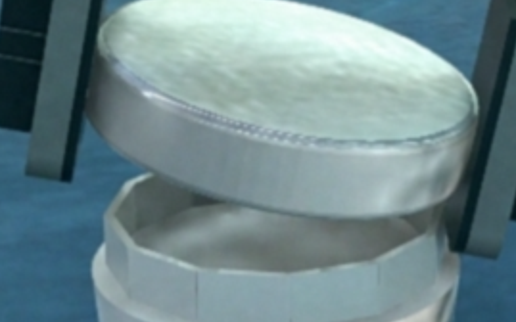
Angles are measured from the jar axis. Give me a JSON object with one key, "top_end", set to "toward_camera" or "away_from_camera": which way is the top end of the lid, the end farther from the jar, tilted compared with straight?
{"top_end": "toward_camera"}

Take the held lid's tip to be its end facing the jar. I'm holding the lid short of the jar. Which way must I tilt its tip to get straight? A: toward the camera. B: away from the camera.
A

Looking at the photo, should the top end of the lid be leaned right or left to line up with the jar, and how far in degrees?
Left, 12°

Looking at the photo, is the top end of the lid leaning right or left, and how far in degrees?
Right, 12°

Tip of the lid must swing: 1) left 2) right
2
